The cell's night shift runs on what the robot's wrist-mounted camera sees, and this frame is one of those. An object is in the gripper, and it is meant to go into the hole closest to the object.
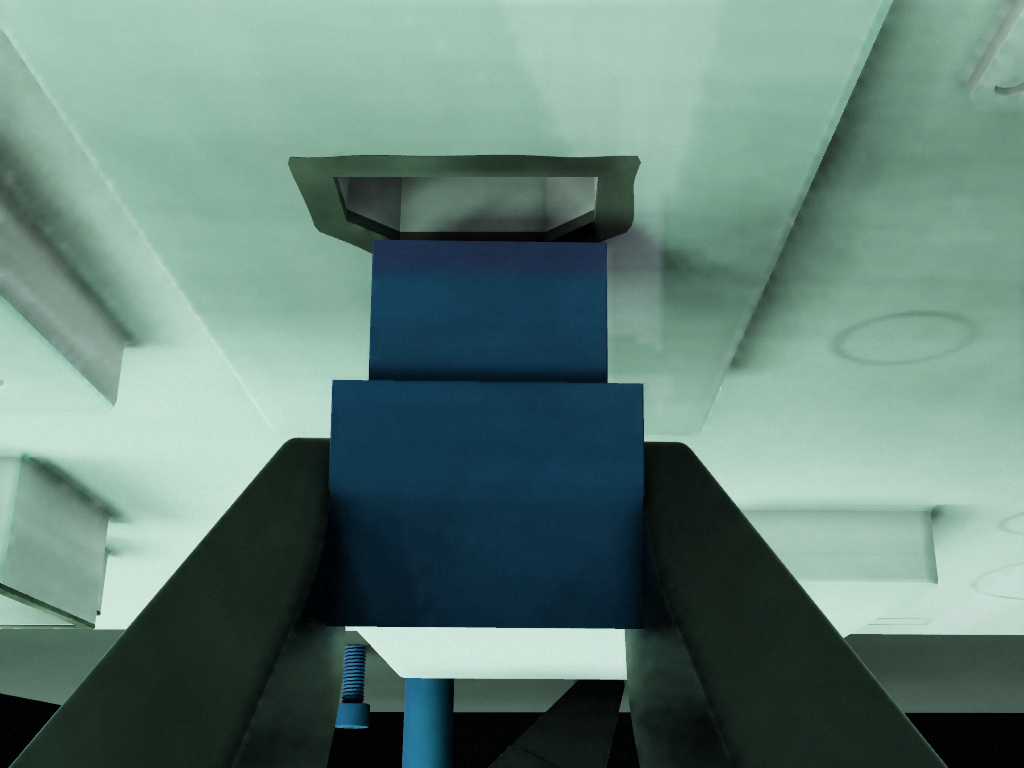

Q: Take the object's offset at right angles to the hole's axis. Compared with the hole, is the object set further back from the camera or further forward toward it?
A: Further back
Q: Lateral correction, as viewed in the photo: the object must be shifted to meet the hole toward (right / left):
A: Left
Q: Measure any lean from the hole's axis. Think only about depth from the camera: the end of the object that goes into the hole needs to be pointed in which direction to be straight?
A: Away from the camera
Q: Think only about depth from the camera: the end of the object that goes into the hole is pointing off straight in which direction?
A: Toward the camera
